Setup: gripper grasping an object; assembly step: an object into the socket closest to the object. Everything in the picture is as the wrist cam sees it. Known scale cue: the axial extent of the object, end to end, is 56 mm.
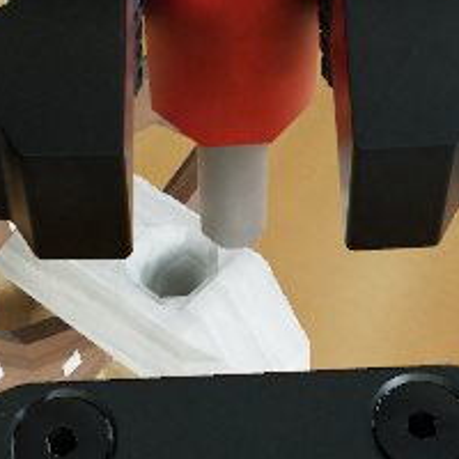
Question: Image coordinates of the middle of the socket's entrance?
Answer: (172,261)
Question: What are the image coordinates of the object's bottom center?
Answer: (232,238)
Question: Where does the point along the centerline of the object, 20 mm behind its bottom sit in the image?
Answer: (231,126)
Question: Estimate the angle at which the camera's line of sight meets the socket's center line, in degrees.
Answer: 38
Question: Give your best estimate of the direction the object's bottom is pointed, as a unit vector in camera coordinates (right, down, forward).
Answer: [-0.01, 0.61, 0.79]
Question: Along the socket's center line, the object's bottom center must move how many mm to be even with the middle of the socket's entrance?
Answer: 12.9 mm
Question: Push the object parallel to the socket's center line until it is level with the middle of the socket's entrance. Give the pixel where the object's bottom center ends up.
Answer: (236,321)
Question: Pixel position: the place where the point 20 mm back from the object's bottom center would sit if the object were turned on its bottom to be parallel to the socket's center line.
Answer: (226,89)
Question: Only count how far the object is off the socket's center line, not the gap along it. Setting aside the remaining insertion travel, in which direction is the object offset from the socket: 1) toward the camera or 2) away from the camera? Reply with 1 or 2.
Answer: 1
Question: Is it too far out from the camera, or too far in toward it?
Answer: Too far in toward the camera, 8.0 mm.
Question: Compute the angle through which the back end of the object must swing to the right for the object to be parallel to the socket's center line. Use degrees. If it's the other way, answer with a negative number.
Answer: 0
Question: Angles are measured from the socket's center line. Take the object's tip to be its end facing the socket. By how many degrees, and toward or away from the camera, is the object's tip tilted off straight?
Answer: 11 degrees, away from the camera.
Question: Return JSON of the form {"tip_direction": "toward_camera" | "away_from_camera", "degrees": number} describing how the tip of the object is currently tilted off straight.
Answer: {"tip_direction": "away_from_camera", "degrees": 11}
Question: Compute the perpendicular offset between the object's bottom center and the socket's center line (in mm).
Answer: 10.0
